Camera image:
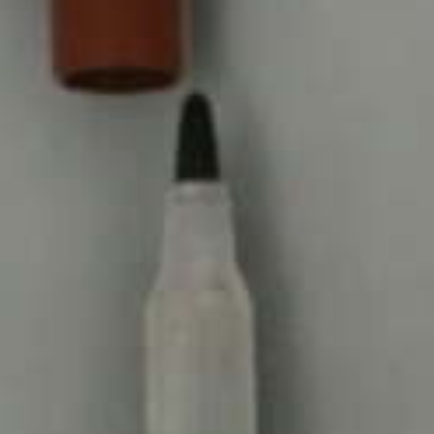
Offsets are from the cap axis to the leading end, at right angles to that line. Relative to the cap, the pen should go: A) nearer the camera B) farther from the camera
B

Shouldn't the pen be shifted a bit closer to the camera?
No

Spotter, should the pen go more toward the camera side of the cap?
No

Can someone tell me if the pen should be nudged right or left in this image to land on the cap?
It should be nudged left.

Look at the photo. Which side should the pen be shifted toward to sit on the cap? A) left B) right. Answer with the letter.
A

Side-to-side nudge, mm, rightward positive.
-6.0 mm
